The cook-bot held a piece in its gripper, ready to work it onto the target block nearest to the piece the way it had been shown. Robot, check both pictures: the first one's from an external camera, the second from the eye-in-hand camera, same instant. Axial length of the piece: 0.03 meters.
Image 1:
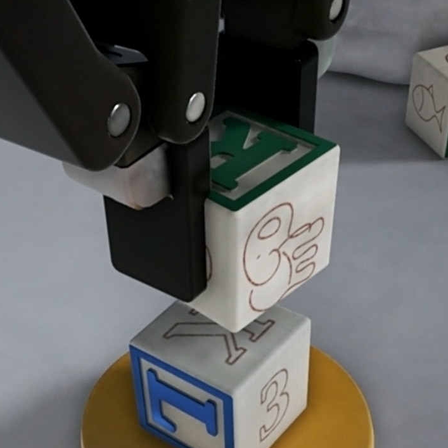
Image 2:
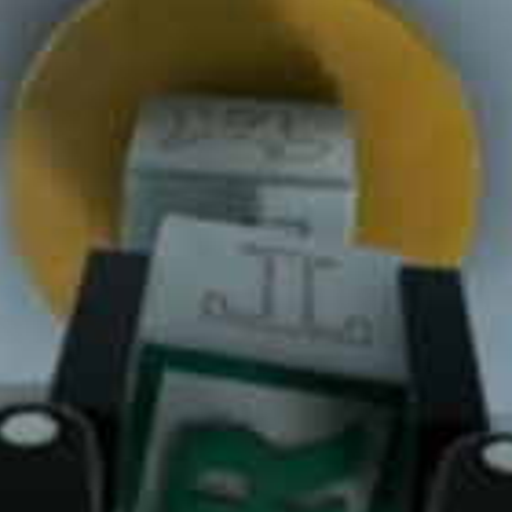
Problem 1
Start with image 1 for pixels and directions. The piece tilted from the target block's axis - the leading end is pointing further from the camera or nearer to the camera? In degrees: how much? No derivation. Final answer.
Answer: 1 degree further
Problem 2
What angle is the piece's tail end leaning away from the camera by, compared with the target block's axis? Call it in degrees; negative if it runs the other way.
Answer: -1
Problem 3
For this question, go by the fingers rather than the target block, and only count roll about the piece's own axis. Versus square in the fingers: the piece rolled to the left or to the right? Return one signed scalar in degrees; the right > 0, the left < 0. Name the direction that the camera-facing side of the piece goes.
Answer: -7
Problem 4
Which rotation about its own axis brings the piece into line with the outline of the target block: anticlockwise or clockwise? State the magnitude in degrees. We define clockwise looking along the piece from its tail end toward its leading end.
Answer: 7 degrees anticlockwise
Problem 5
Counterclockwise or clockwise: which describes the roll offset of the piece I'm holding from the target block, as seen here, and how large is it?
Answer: Clockwise, 7°.
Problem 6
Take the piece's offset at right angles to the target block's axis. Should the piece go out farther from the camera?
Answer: No
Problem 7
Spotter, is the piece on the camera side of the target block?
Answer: No
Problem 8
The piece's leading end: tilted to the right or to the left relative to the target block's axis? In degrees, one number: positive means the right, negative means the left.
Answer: -1
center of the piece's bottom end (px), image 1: (230, 270)
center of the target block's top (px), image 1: (218, 329)
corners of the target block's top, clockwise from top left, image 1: (125, 341), (205, 271), (313, 317), (234, 397)
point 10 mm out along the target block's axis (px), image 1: (217, 295)
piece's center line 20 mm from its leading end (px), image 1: (230, 194)
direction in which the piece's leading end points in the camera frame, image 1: [0.13, 0.73, 0.67]
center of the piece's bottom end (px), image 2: (265, 340)
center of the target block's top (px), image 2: (234, 282)
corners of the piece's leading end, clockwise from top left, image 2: (164, 208), (411, 251), (359, 464), (122, 427)
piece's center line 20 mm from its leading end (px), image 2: (260, 432)
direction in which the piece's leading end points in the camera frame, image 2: [-0.06, -0.28, 0.96]
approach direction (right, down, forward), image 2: [-0.06, -0.25, 0.97]
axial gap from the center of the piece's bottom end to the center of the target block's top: 14.5 mm
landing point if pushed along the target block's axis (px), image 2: (267, 287)
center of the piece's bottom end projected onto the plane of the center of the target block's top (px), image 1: (231, 319)
